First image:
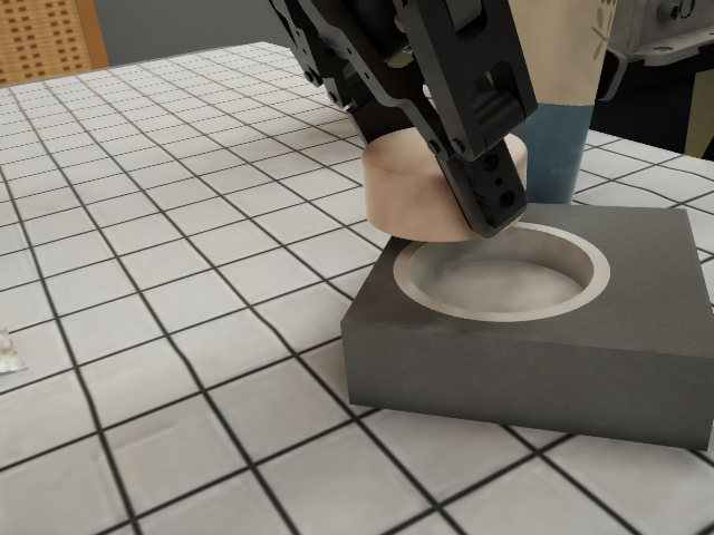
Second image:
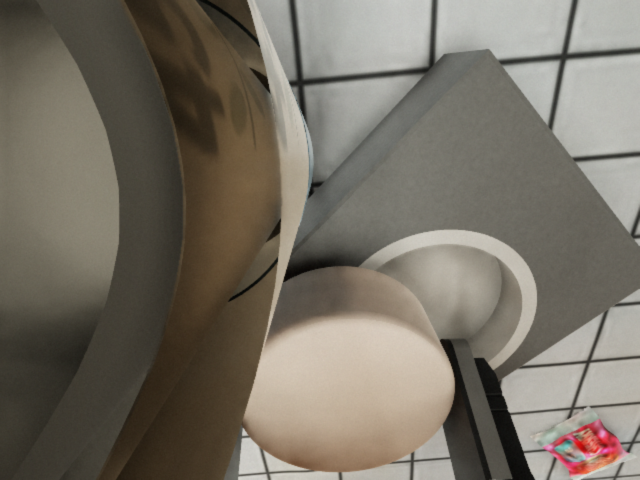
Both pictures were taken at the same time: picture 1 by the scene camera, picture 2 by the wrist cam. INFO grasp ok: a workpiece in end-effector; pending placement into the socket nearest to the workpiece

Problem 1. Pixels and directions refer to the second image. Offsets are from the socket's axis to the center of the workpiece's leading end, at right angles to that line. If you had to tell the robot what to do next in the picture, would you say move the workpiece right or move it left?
I'd say move it right.
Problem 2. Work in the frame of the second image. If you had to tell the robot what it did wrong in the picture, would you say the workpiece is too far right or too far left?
I'd say it's too far left.
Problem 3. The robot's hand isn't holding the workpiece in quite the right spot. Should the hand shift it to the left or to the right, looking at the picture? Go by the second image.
It should shift it to the right.
